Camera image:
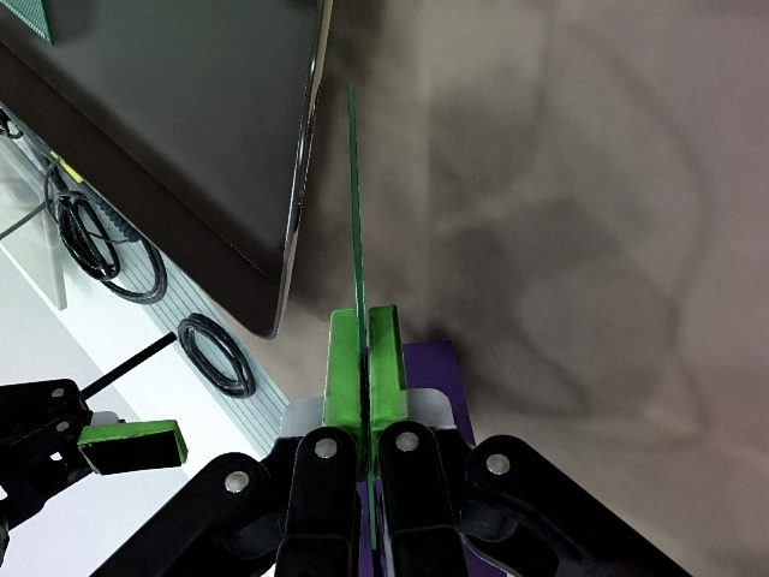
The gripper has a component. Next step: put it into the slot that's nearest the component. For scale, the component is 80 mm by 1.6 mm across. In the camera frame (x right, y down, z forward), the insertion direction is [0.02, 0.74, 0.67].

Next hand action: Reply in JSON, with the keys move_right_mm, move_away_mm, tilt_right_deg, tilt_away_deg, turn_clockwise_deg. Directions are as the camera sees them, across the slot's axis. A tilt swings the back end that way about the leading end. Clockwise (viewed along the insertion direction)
{"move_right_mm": -0.1, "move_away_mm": -3.6, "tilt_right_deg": 0, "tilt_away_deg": -2, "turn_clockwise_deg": -2}
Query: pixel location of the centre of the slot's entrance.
(371, 491)
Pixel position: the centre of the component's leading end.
(369, 445)
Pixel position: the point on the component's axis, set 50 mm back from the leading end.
(364, 349)
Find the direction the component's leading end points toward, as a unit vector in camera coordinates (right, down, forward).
[0.02, 0.76, 0.65]
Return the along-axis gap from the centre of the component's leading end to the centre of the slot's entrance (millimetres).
25.3 mm
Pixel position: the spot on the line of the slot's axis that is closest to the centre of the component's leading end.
(369, 454)
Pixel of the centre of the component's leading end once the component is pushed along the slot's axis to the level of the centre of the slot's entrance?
(371, 483)
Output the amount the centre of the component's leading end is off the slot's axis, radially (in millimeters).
3.6 mm
